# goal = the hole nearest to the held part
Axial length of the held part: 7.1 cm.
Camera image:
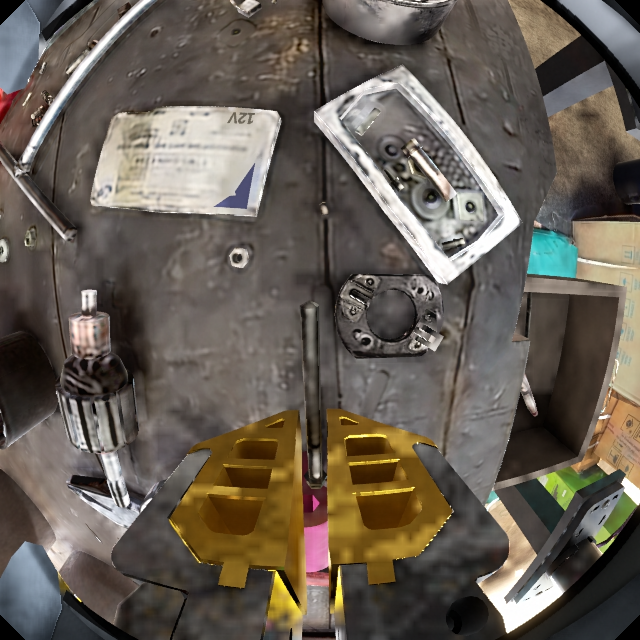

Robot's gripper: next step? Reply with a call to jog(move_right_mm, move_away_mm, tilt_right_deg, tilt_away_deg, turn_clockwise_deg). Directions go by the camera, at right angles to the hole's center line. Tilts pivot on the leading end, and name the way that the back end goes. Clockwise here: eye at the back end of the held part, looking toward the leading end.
jog(-4.5, -1.5, 1, 10, 0)
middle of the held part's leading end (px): (315, 482)
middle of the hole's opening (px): (305, 503)
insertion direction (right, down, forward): [0.01, 0.98, 0.21]
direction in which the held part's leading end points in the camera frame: [0.02, 0.93, 0.37]
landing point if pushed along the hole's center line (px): (316, 500)
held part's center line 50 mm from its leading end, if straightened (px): (312, 360)
